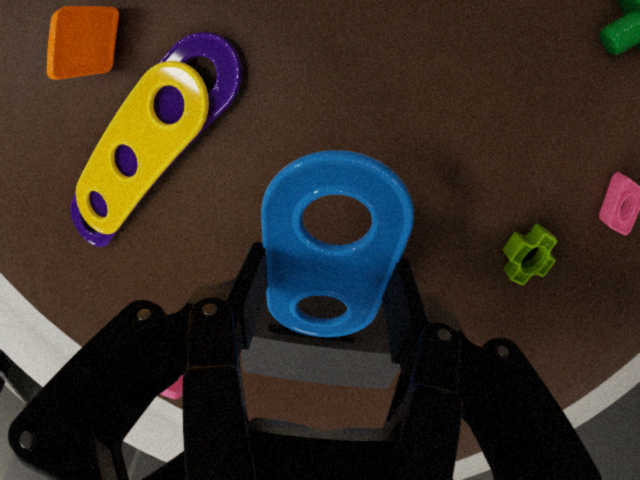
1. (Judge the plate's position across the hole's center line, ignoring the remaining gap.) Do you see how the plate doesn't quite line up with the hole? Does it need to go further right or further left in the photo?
It needs to go further left.
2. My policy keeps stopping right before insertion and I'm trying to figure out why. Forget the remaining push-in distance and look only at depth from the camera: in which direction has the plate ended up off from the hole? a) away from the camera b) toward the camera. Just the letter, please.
b
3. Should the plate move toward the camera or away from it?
away
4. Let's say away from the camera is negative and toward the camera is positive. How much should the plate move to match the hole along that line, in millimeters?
-4 mm
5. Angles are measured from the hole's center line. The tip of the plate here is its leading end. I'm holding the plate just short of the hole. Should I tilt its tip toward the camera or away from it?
Toward the camera.
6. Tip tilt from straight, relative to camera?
11° away from the camera.
